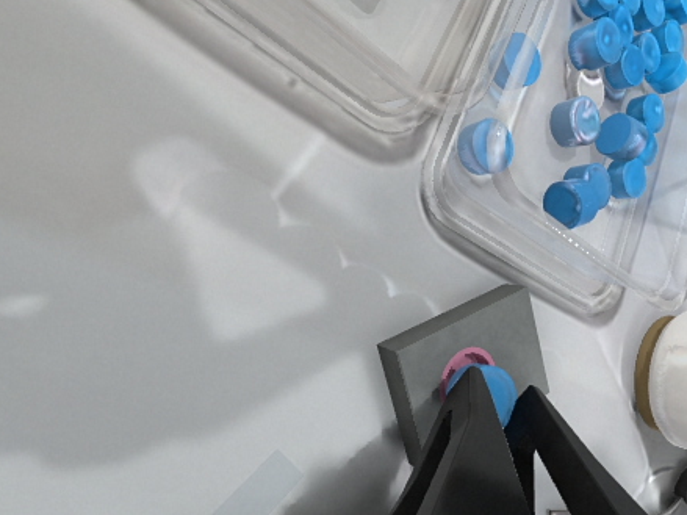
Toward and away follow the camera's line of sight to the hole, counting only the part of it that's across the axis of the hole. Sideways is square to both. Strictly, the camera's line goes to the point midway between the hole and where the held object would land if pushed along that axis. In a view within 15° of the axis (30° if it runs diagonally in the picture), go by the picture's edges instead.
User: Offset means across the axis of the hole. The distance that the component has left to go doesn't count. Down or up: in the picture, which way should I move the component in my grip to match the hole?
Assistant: up
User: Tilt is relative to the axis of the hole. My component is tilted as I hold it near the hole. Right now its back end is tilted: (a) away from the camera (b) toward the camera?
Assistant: b
